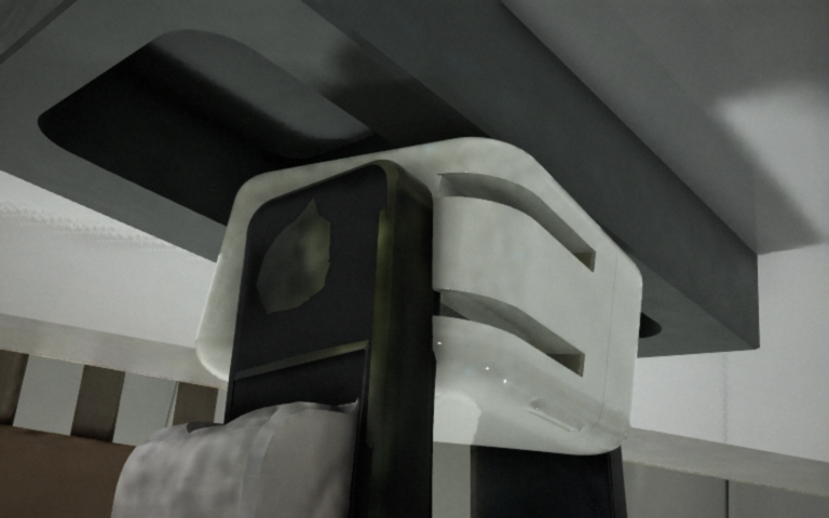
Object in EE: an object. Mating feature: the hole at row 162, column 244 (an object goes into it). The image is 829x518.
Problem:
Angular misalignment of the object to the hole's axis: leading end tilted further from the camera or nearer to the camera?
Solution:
Nearer
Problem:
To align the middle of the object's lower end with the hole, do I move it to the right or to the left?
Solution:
Left
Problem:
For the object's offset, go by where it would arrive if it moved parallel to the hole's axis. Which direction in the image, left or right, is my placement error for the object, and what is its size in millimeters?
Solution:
Right, 29.6 mm
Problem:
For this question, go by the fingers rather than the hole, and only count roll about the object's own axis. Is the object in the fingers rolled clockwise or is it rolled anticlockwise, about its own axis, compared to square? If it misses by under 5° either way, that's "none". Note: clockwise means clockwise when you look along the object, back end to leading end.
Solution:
none
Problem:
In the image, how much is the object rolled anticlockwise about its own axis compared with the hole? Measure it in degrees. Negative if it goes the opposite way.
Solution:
-7
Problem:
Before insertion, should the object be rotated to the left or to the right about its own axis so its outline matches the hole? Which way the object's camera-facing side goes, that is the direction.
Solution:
Left
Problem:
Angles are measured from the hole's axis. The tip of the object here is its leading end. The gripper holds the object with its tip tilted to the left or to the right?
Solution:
The tip is tilted to the right.
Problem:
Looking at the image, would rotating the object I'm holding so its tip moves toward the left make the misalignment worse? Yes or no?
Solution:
No
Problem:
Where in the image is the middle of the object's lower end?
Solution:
(447, 217)
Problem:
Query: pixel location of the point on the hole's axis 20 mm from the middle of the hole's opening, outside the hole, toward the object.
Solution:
(210, 292)
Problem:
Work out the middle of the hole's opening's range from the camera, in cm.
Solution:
11.3 cm
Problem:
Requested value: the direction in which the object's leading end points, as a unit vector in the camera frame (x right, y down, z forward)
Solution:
[0.18, -0.93, 0.33]
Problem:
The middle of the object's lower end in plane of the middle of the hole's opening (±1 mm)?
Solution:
No
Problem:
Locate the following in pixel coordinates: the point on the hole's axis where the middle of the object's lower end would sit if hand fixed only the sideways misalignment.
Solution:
(237, 189)
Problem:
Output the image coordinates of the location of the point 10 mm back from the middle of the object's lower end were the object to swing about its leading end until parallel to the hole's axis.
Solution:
(438, 284)
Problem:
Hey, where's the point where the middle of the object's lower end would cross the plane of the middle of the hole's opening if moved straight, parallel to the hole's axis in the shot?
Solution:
(451, 189)
